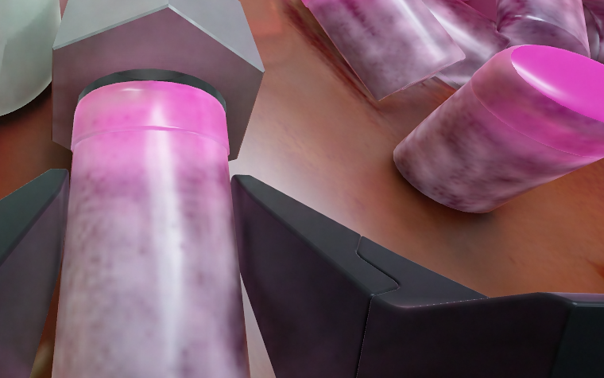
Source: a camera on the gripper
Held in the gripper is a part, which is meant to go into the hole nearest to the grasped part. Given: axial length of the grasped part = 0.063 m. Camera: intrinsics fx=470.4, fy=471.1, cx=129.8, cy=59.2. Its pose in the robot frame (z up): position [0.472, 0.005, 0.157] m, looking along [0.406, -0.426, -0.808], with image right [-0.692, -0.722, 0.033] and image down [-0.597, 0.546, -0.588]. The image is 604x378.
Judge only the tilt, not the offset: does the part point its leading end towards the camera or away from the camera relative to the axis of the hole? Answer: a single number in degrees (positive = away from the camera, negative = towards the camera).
-20
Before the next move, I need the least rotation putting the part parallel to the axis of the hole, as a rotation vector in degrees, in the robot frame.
[14, 14, -2]
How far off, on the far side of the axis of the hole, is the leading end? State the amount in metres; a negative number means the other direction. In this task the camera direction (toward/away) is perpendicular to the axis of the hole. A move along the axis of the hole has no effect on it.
-0.0071
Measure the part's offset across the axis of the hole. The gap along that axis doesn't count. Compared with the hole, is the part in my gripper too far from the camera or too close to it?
It's too close to the camera.
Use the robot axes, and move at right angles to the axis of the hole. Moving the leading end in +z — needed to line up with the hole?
no
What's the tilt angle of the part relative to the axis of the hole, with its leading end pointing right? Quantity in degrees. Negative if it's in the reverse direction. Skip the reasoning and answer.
0
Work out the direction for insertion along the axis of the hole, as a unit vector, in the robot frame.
[0.64, -0.68, -0.36]
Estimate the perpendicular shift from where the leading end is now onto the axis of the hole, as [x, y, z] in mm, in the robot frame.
[-2.4, 1.2, -6.6]
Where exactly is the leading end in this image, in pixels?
[149, 99]
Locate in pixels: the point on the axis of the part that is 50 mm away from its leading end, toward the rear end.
[151, 321]
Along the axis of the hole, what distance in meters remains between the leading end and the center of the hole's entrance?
0.0049 m
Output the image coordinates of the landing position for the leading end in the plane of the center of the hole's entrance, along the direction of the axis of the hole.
[149, 87]
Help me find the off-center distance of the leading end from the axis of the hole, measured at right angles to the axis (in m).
0.0071 m
